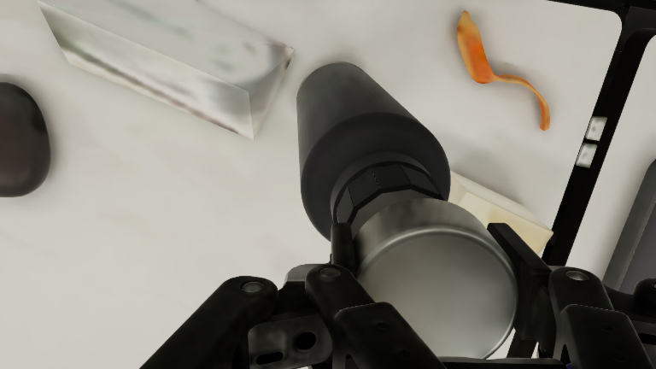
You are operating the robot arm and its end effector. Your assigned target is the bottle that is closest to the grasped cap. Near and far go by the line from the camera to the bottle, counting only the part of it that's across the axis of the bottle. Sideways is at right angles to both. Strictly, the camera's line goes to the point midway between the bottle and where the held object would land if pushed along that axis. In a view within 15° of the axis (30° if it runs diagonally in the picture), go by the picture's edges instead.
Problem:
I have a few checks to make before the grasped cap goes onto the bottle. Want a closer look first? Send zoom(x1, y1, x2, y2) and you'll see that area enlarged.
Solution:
zoom(250, 139, 480, 369)
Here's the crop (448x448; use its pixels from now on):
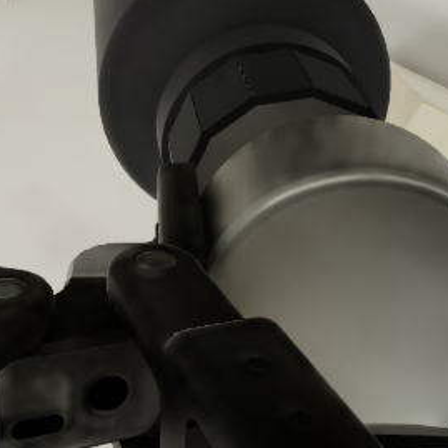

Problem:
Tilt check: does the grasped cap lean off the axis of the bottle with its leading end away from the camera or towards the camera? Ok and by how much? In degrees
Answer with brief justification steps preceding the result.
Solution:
Leading end at [332, 252]
20 mm back along its center line: [353, 313]
If it were straight, that would be at [366, 321]
The difference has a component of 12.3 px towards the camera
At about 5.45 px/mm, that's 12.3 / 5.45 = 2.3 mm
Its tail end leans asin(2.3 / 20) = 7° that way, so its leading end points away from the camera
So: 7 degrees away

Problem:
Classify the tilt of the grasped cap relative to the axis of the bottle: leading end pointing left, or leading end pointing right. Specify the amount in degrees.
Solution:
4 degrees right

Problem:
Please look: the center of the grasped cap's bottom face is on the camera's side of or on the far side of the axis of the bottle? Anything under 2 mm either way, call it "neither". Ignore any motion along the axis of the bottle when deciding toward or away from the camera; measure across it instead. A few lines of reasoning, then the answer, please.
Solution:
Leading end at [332, 252], bottle at [293, 195]
Gap along the axis ≈ 18.3 mm
Pushed straight on, it lands at [307, 202]
Its miss has a component of 11.8 px away from the camera
Scale that way ≈ 4.61 px/mm
Offset = 11.8 / 4.61 = 2.6 mm
So: far side

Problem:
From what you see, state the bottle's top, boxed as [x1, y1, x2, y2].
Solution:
[178, 88, 405, 294]

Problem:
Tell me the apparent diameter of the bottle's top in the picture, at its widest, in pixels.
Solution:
231

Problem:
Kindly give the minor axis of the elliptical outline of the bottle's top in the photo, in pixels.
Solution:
200

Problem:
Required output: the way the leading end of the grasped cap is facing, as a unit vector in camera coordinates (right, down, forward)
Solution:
[0.03, -0.29, 0.96]
